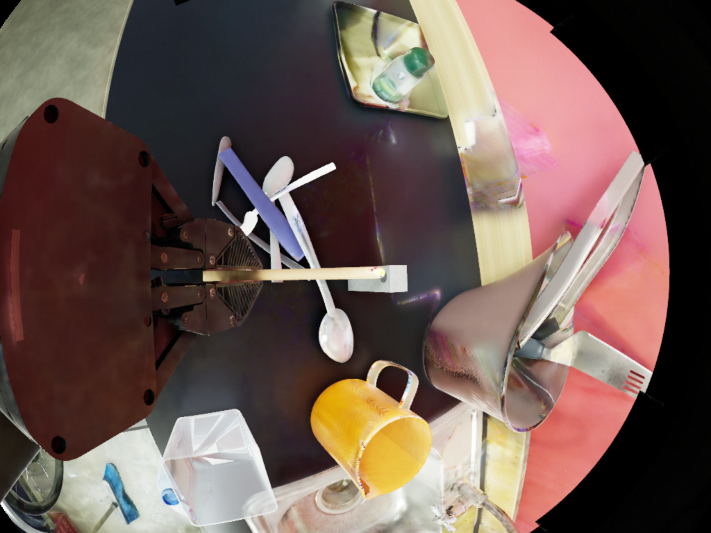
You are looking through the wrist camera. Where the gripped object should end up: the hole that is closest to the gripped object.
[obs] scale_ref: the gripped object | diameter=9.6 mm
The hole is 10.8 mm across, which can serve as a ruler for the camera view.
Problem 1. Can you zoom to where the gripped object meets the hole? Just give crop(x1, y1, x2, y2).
crop(320, 220, 420, 320)
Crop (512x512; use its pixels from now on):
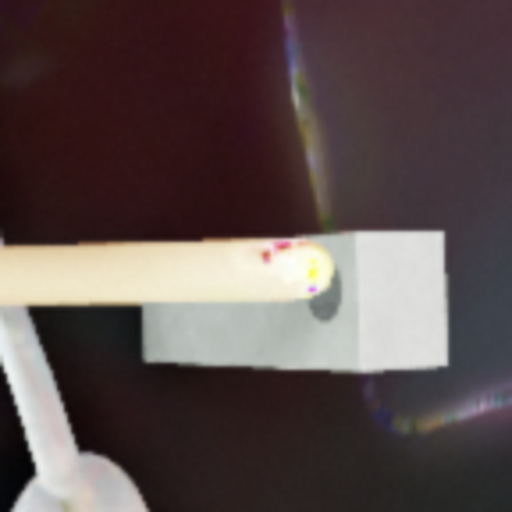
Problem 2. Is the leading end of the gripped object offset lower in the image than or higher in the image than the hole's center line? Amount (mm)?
higher, 3.4 mm
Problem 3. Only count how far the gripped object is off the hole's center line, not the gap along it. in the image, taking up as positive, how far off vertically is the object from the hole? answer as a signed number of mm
+3.4 mm
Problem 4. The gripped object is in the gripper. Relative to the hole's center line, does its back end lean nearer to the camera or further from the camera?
further
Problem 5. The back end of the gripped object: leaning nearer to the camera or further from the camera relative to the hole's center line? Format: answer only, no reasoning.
further
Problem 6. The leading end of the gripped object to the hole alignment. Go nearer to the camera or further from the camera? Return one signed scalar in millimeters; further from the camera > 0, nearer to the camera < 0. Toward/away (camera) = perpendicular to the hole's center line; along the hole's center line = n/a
8.8
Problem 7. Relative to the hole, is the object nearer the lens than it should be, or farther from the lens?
Nearer
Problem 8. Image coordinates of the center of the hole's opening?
(323, 289)
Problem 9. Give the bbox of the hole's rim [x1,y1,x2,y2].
[306, 257, 342, 322]
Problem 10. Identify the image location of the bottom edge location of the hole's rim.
(324, 322)
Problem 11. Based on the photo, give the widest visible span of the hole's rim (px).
65 px
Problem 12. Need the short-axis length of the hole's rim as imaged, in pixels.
36 px
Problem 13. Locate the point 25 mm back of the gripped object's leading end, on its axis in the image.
(183, 272)
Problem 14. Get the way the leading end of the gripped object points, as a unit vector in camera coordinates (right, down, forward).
[0.91, -0.01, 0.41]
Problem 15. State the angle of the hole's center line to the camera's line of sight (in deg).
57.1 degrees
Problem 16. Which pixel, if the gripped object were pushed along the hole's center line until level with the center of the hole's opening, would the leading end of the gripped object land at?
(353, 267)
